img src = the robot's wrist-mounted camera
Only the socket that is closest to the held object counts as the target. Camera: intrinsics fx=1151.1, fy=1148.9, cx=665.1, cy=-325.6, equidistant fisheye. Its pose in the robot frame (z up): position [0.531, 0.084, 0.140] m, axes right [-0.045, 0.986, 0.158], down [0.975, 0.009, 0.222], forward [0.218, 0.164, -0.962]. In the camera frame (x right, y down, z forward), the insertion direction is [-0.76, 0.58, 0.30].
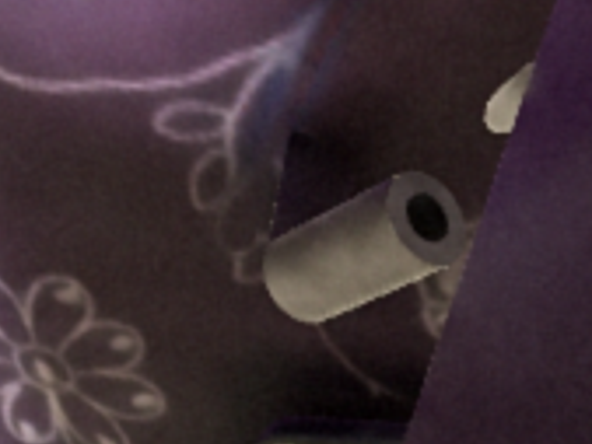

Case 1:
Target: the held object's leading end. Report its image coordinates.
(492, 124)
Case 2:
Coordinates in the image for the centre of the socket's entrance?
(427, 217)
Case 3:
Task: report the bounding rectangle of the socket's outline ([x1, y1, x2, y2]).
[406, 192, 447, 242]
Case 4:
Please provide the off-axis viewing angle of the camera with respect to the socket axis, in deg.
48°
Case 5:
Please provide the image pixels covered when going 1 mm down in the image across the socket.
8.5
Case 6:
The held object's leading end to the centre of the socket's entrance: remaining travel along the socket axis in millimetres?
15 mm
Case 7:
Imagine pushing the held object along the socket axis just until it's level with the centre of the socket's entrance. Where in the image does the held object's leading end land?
(406, 172)
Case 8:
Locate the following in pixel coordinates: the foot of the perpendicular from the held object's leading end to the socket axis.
(515, 172)
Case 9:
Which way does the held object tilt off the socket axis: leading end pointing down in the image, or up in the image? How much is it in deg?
Unclear from this view: probably between 5° down and 33° down. A closer look or another angle would help.
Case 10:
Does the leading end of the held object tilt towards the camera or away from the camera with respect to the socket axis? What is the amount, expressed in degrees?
Unclear from this view: probably between 1° towards and 28° away. I'd look again from closer, or from another side.
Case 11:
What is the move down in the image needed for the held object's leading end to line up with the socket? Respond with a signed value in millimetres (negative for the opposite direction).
+6
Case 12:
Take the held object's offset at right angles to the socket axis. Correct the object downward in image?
Yes
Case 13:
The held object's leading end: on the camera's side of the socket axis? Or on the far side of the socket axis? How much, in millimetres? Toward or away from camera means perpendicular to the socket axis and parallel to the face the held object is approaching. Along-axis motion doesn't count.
Far side, 1 mm
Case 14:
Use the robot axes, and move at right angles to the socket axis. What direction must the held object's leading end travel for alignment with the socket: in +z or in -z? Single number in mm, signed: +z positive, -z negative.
+4
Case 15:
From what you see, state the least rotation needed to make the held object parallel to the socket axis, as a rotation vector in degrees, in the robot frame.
[-5, 0, -13]
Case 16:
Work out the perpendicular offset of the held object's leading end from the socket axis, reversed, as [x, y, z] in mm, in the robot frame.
[3.9, 2.3, 3.7]
